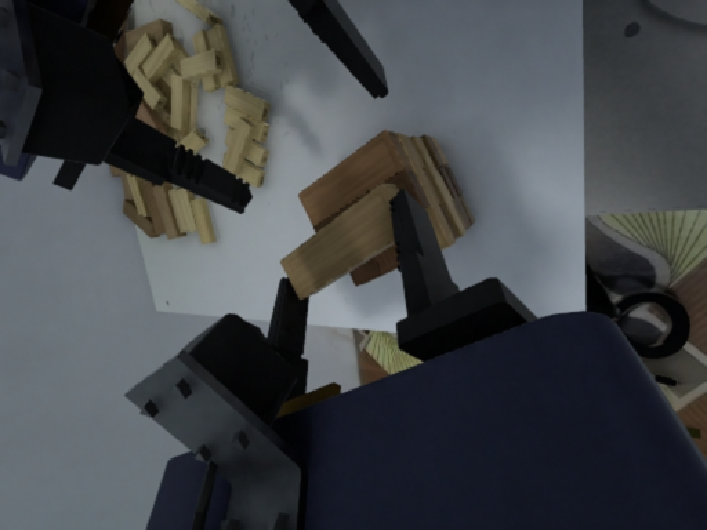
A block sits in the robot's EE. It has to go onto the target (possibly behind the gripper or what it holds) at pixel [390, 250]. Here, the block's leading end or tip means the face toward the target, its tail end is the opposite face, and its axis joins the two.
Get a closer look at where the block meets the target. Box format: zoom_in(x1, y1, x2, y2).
zoom_in(270, 140, 480, 350)
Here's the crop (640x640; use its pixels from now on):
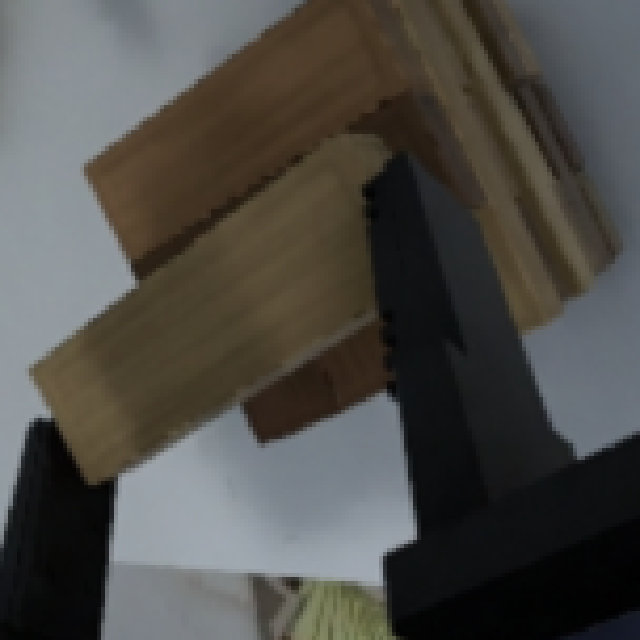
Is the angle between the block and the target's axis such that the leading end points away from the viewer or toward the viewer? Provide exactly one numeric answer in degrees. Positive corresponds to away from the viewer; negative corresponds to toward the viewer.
1
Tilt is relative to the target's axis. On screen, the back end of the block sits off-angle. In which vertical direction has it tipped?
Up
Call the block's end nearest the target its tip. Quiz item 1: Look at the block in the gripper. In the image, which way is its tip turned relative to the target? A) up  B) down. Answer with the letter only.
B
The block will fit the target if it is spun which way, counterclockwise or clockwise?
clockwise
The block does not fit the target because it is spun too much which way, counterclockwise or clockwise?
counterclockwise
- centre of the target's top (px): (364, 336)
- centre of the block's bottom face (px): (245, 318)
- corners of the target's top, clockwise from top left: (292, 306), (387, 256), (441, 368), (342, 410)
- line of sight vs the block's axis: 31 degrees
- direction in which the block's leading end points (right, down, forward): [0.50, -0.17, 0.85]
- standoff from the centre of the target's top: 4.0 cm
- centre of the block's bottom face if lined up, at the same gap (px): (262, 382)
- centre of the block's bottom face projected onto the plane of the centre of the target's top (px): (350, 283)
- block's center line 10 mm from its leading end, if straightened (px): (210, 329)
